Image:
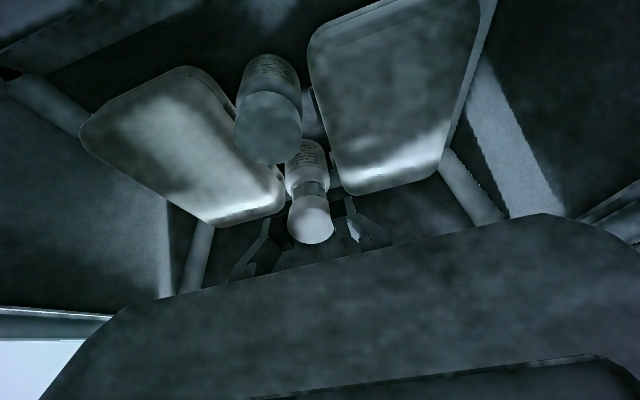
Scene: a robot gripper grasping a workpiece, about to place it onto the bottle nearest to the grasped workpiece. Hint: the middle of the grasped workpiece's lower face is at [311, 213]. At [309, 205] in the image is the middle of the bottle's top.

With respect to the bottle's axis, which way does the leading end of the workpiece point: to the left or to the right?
right
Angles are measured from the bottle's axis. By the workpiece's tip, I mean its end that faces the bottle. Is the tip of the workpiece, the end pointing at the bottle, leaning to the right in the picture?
Yes
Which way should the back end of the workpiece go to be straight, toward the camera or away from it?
Away from the camera, by 21°.
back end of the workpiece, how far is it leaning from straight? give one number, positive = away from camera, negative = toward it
-21°
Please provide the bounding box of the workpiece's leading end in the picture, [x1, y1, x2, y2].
[289, 194, 333, 230]
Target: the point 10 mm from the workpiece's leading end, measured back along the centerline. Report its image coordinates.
[310, 222]
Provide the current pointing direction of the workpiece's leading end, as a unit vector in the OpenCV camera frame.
[0.00, -0.53, 0.84]
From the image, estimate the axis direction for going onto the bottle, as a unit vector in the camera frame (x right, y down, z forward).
[-0.11, -0.79, 0.60]
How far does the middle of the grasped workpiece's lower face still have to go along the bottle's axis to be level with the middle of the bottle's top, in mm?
5 mm
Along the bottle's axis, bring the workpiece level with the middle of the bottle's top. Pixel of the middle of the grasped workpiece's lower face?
[310, 206]
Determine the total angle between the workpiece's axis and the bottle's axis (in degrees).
22°
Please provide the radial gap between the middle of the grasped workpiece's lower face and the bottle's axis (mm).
2 mm
